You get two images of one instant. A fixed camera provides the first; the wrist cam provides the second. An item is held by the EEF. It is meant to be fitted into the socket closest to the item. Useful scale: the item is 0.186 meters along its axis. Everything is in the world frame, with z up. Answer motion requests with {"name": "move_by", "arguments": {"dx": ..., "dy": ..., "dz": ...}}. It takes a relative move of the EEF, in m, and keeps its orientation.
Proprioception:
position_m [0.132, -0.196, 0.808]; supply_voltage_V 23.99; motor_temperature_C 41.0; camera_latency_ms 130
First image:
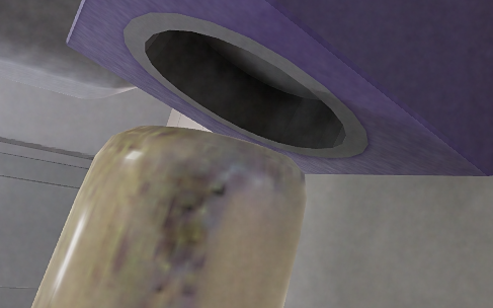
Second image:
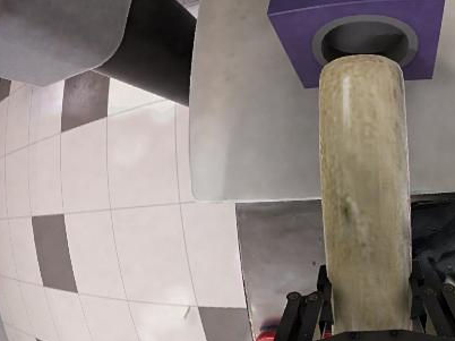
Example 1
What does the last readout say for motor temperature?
41.0 C
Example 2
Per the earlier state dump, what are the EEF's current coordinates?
[0.132, -0.196, 0.808]
